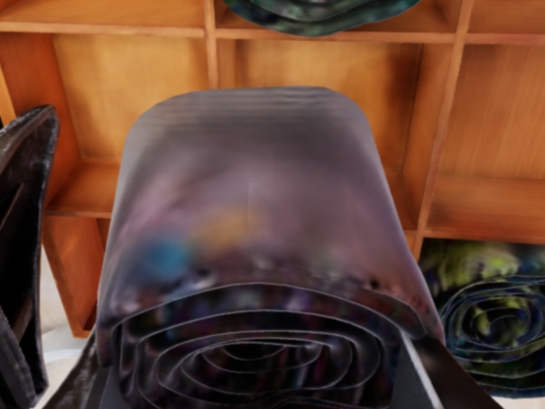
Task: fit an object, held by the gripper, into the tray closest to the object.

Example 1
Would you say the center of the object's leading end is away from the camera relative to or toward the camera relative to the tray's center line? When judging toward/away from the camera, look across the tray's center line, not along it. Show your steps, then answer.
Leading end at (249, 184), tray at (325, 143)
Gap along the axis ≈ 30.5 mm
Pushed straight in, it lands at (258, 140)
Its miss has a component of 2.5 px away from the camera
Scale that way ≈ 2.24 px/mm
Offset = 2.5 / 2.24 = 1.1 mm
Answer: away
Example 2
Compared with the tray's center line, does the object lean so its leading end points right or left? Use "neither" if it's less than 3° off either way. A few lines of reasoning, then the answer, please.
Leading end at (249, 184)
50 mm back along its center line: (258, 315)
If it were straight, that would be at (228, 291)
The difference has a component of 30.4 px right
At about 3.67 px/mm, that's 30.4 / 3.67 = 8.3 mm
Its back end leans asin(8.3 / 50) = 10° that way, so its leading end points left
Answer: left
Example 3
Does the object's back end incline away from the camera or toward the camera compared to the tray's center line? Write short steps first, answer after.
Leading end at (249, 184)
50 mm back along its center line: (258, 315)
If it were straight, that would be at (228, 291)
The difference has a component of 24.5 px away from the camera
At about 2.52 px/mm, that's 24.5 / 2.52 = 9.7 mm
Its back end leans asin(9.7 / 50) = 11° that way, so its leading end points toward the camera
Answer: away
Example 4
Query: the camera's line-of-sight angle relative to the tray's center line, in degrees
30
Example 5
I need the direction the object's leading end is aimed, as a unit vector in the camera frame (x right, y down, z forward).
[-0.04, -0.73, 0.69]
